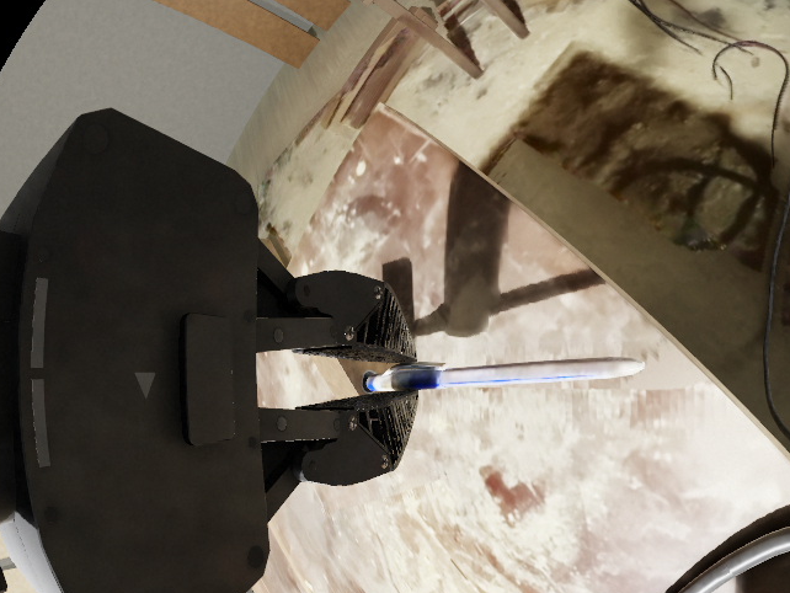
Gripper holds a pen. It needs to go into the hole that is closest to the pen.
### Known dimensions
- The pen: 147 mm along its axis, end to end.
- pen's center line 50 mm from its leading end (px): [432, 378]
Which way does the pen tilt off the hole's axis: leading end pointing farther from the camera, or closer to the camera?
farther
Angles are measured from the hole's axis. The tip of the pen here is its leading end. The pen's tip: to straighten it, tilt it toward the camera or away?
Toward, by 7.3°.
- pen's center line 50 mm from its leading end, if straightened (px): [442, 379]
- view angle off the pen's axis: 31.8°
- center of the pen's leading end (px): [371, 382]
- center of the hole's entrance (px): [370, 382]
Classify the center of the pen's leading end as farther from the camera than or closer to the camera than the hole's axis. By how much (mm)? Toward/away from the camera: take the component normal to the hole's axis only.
closer, 1 mm
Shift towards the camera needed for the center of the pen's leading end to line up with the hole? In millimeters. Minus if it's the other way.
-1
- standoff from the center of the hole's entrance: 2 mm
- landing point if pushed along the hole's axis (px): [369, 382]
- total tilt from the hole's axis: 7.3°
